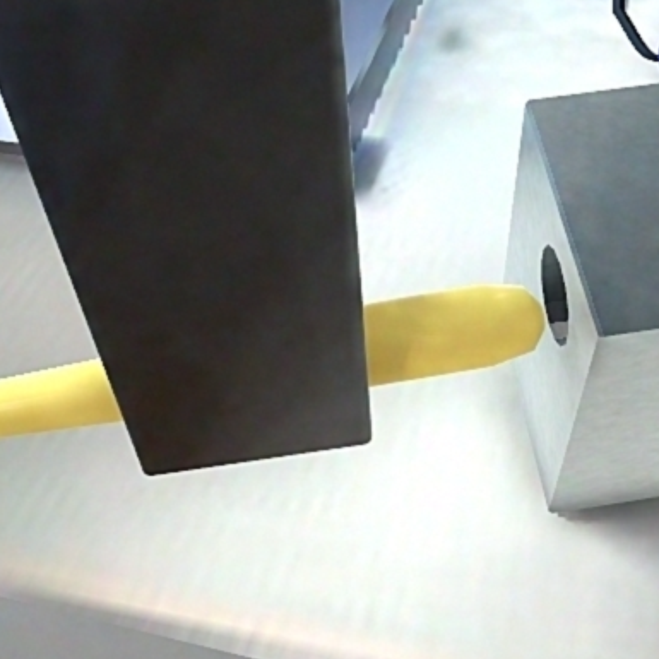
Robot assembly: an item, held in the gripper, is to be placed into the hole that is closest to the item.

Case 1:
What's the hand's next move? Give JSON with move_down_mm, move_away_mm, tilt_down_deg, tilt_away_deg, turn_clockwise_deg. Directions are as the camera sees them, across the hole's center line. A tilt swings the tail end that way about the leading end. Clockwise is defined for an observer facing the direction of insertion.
{"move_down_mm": -2.6, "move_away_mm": 4.7, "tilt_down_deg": -2, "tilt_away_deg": -1, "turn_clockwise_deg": 0}
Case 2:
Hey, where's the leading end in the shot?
(541, 316)
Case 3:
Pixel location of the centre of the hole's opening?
(554, 295)
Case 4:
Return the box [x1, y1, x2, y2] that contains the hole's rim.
[541, 245, 568, 346]
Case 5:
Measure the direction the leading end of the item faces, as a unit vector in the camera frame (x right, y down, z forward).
[0.98, -0.17, 0.06]
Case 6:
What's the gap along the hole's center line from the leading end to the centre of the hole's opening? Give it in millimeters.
3.2 mm
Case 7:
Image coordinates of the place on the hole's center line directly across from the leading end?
(531, 298)
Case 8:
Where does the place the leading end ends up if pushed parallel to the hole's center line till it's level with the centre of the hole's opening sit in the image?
(564, 312)
